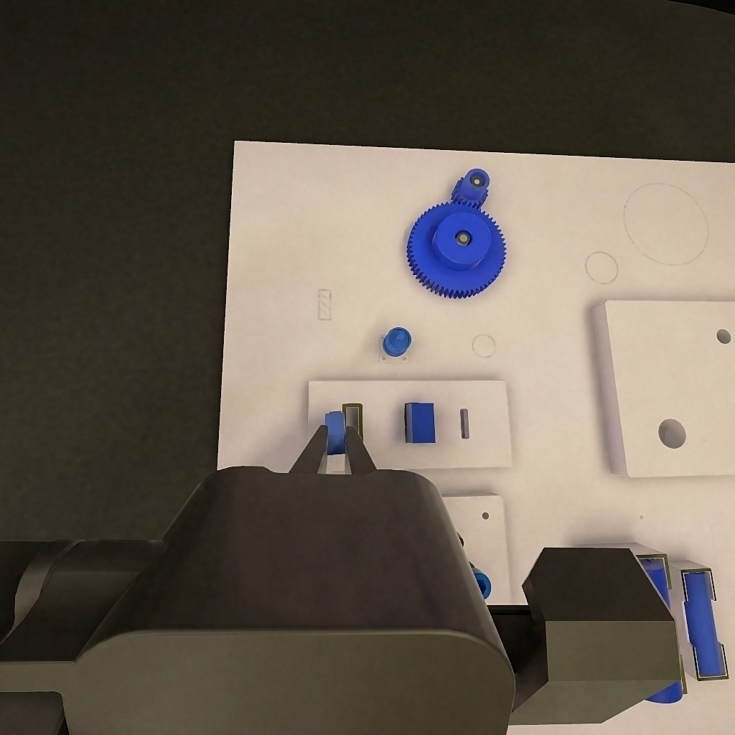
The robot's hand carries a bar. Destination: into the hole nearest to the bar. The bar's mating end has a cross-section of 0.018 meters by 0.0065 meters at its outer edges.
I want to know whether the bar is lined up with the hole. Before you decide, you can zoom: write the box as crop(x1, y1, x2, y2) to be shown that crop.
crop(290, 380, 390, 480)
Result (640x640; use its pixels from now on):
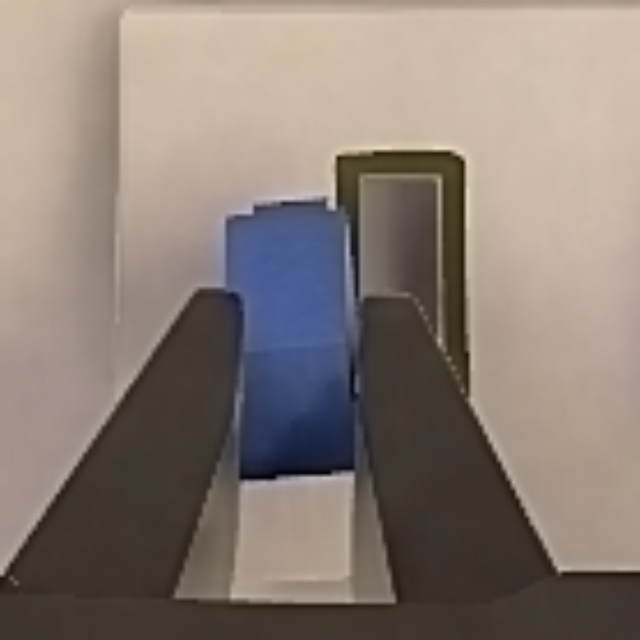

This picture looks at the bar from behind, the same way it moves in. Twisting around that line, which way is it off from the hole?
Counterclockwise.

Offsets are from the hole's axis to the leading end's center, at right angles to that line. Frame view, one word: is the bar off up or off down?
down

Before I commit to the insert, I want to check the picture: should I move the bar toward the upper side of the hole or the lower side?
Move it toward the upper side in the picture.

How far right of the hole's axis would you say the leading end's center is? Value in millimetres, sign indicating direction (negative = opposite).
-8.6

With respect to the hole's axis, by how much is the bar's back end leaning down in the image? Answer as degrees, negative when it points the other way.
17

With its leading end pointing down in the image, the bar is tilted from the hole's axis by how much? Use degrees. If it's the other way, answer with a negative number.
-17

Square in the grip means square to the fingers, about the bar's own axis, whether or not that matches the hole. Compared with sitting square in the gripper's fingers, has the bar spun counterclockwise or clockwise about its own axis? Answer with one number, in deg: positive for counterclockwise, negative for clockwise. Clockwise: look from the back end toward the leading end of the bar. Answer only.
8
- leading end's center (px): (302,303)
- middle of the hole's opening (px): (401,283)
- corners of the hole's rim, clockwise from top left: (358,173), (443,172), (445,394), (359,396)
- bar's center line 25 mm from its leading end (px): (292,404)
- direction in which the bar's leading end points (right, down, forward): [-0.06, -0.13, 0.99]

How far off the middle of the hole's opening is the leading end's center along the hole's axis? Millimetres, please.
Hard to tell from nearly end-on: roughly 1 to 22 mm. A side view would help.
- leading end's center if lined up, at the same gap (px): (405,282)
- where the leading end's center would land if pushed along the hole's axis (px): (303,304)
